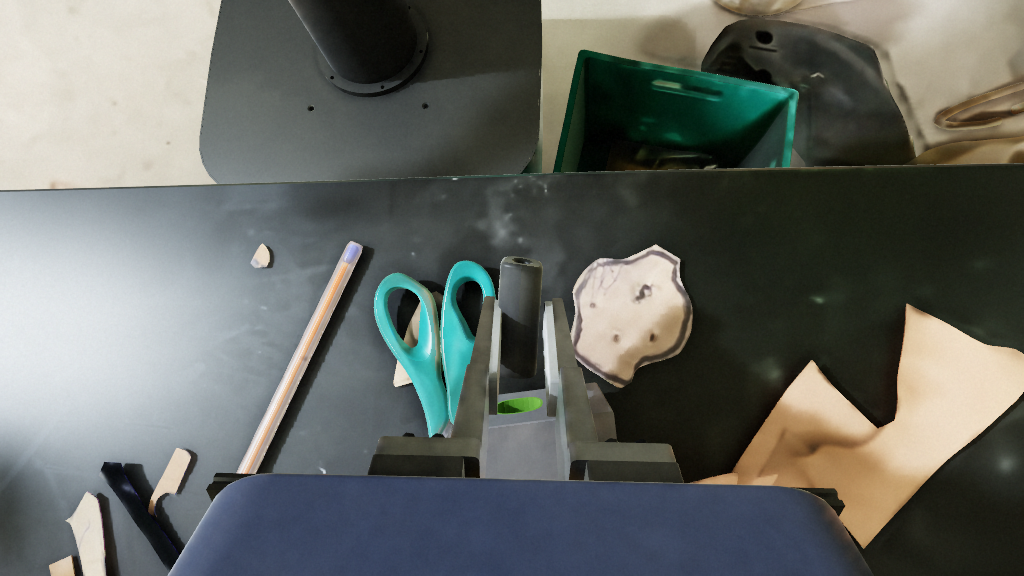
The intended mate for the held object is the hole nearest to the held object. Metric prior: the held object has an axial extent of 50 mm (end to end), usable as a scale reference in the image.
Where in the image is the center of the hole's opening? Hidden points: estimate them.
x=518, y=405
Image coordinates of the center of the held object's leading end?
x=514, y=369
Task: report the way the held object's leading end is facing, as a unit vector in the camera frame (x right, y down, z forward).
[-0.07, 0.94, 0.33]
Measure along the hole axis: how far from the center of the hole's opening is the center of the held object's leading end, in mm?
18 mm
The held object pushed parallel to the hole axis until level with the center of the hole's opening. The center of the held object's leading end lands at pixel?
x=520, y=409
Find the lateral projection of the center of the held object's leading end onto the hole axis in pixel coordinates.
x=513, y=366
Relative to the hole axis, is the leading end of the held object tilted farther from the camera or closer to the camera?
farther
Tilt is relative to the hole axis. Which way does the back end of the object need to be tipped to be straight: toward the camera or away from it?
The back end needs to be tipped away from the camera.
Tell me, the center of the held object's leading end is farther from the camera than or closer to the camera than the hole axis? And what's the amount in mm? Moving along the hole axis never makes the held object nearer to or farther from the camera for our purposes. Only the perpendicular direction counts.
6 mm closer
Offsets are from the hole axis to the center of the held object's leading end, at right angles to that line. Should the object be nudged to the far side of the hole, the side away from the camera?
Yes
